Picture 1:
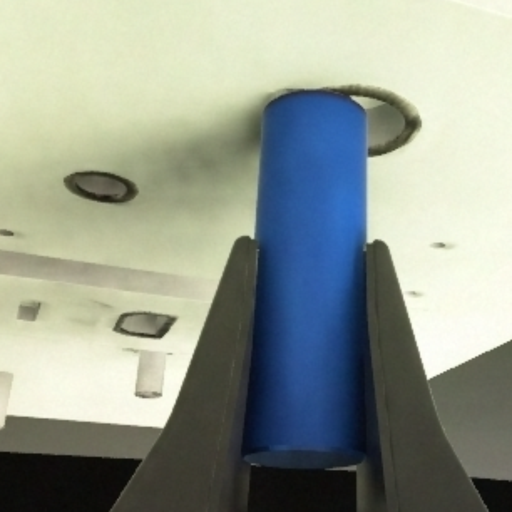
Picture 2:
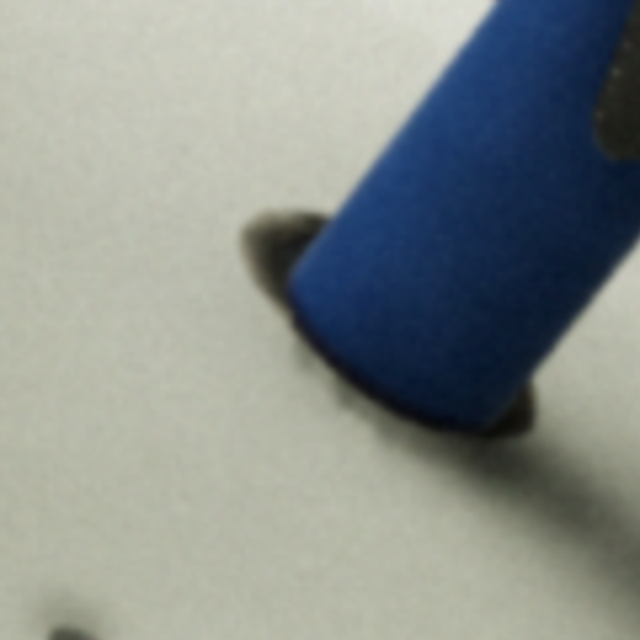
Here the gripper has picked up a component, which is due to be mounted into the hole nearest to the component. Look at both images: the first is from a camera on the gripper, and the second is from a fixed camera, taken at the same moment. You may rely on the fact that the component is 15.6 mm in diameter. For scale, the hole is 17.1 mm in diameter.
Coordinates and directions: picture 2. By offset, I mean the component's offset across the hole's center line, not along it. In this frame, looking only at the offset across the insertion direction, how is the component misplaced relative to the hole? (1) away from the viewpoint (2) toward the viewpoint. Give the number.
2
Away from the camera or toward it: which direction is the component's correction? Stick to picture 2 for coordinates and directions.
Away from the camera.
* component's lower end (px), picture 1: (315, 115)
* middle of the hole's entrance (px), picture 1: (349, 125)
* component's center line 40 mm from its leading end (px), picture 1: (305, 384)
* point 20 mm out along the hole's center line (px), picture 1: (348, 246)
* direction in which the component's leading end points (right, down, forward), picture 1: [0.01, -0.88, 0.47]
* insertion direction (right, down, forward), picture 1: [0.01, -0.88, 0.48]
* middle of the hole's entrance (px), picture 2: (397, 321)
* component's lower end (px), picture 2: (389, 353)
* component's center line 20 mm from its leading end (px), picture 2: (578, 110)
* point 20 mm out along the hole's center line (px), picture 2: (577, 85)
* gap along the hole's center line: 0.8 mm
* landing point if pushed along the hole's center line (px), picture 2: (382, 363)
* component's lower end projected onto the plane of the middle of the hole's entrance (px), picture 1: (315, 110)
